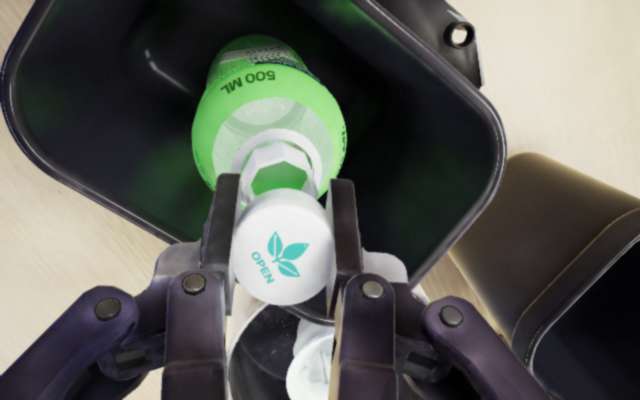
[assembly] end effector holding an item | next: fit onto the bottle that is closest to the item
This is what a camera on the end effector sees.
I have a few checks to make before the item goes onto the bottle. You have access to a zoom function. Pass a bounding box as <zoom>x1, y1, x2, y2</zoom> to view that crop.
<zoom>150, 110, 390, 350</zoom>
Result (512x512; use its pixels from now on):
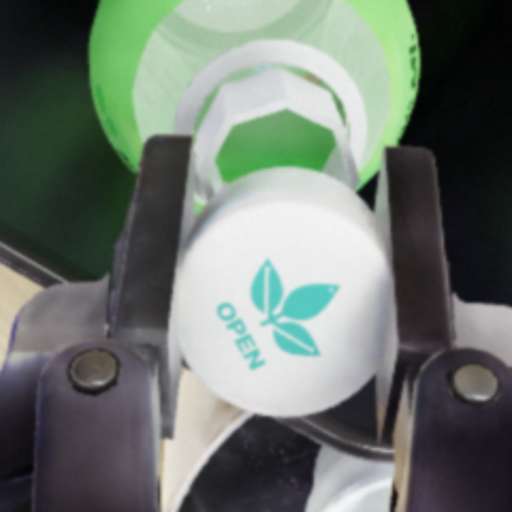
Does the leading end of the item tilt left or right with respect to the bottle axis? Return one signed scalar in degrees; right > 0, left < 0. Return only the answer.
3
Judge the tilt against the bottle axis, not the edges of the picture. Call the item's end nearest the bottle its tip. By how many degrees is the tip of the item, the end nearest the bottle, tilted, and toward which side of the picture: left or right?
3° to the right
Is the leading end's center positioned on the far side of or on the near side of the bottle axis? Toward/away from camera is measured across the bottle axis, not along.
Far side
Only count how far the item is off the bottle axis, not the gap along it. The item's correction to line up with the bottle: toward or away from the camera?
Toward
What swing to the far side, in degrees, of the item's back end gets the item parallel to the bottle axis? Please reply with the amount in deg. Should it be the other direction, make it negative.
10
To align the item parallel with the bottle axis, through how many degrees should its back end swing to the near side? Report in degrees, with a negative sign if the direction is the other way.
-10
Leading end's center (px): (285, 265)
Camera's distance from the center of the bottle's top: 16.3 cm
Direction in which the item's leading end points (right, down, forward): [-0.07, -0.23, 0.97]
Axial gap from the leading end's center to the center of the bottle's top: 8.4 mm
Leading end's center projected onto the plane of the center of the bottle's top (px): (281, 241)
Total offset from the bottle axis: 10.6 mm
